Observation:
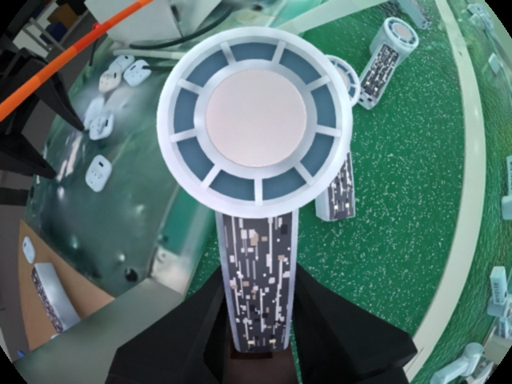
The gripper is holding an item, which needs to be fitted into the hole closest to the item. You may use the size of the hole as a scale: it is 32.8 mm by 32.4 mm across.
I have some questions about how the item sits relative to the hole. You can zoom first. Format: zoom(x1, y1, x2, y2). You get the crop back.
zoom(140, 94, 430, 384)
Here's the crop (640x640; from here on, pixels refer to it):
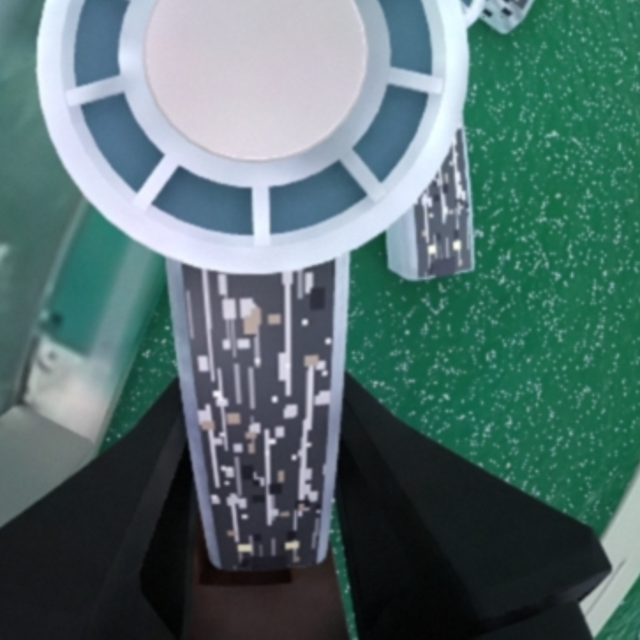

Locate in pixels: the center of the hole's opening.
(242, 540)

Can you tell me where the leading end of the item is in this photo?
(266, 527)

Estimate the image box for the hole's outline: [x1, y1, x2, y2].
[180, 499, 306, 585]

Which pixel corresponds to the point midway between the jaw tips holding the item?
(260, 384)

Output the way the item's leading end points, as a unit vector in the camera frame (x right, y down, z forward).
[0.03, 0.97, 0.24]

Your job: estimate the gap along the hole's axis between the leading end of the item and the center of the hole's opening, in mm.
4.5 mm

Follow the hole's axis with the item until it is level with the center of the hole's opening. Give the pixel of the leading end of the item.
(266, 536)

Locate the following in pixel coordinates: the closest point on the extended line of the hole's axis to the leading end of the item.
(242, 531)

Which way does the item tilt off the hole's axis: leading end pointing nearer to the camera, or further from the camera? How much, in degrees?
Further, 2°

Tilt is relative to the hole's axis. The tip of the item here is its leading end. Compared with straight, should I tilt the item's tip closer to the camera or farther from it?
Closer to the camera.

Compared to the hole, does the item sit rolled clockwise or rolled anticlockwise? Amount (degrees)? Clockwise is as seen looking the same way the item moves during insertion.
0°

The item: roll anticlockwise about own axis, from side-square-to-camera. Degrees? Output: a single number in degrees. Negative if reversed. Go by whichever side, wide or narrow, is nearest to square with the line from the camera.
1

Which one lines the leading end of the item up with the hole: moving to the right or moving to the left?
Left

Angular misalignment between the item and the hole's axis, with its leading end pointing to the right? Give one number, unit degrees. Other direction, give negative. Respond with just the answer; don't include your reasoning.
1

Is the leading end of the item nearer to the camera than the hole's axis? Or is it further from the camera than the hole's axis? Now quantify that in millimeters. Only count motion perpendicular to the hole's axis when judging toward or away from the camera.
Further, 1.7 mm

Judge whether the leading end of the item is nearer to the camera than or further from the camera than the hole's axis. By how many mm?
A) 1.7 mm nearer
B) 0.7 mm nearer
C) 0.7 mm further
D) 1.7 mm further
D
